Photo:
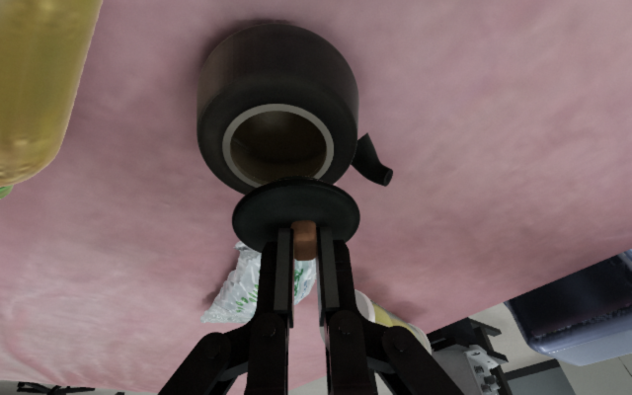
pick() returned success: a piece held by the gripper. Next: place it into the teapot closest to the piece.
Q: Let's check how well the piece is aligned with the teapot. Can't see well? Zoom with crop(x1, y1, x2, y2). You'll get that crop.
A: crop(180, 70, 440, 330)
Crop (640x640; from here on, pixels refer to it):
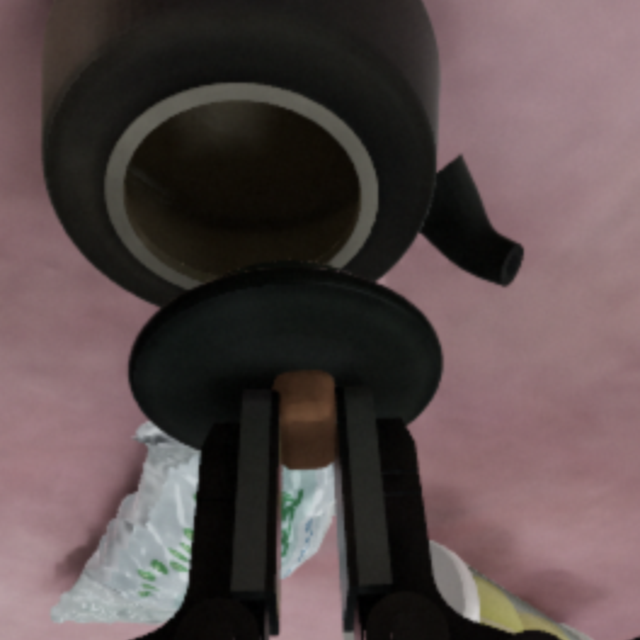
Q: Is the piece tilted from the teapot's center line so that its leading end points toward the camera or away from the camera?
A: Toward
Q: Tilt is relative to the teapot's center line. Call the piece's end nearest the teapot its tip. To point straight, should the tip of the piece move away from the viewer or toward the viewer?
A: away
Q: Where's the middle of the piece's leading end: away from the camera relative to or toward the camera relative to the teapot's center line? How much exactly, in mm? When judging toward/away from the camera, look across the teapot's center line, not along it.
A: 11.4 mm away
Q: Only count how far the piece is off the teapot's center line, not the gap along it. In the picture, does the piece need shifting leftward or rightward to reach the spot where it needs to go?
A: It needs shifting leftward.
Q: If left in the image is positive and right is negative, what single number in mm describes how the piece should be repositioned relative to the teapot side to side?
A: +8.7 mm
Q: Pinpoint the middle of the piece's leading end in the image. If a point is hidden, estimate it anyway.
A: (286, 332)
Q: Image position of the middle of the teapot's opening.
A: (243, 205)
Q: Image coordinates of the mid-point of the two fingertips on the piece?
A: (307, 447)
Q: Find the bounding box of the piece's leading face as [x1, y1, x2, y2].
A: [181, 259, 389, 392]
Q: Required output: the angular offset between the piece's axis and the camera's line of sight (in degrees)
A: 51
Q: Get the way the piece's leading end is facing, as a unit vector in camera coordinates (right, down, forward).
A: [-0.07, -0.76, 0.65]
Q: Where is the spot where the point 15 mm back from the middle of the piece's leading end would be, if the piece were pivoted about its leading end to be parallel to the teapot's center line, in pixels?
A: (287, 390)
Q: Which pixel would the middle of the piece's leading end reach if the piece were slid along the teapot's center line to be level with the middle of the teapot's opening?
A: (283, 245)
